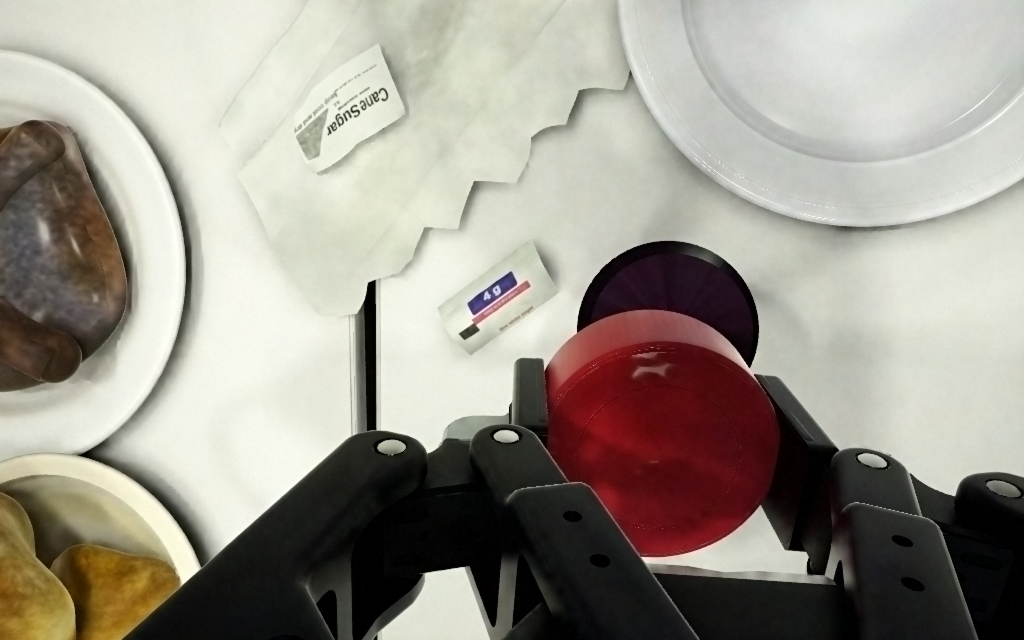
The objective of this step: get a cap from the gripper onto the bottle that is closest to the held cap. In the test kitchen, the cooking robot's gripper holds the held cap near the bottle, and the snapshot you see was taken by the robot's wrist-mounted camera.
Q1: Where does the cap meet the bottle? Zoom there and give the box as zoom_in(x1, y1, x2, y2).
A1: zoom_in(470, 220, 890, 640)
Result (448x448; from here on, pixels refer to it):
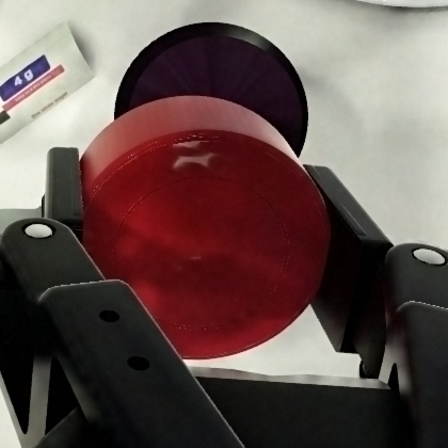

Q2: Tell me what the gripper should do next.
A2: Swing the cap's tail end 5° left and 15° toward the top of the picture, pivoting on its leading end. Shift the cap 0.0081 m right and 0.0156 m toward the top of the picture. Then push it straight on.

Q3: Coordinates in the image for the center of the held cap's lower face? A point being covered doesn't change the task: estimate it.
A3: (185, 205)

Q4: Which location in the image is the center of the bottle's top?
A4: (213, 121)

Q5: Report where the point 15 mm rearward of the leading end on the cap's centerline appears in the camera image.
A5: (195, 240)

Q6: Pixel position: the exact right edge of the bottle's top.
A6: (303, 122)

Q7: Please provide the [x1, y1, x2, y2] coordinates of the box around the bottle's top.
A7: [127, 35, 302, 206]

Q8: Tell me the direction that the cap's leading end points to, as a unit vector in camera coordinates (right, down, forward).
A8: [0.04, -0.33, 0.94]

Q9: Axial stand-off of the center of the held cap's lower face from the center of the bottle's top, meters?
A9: Unclear from nearly end-on: roughly 0.0110 to 0.0310 m. A look from the side would settle it.

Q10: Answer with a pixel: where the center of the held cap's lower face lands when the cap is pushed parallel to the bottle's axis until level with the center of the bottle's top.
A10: (179, 184)
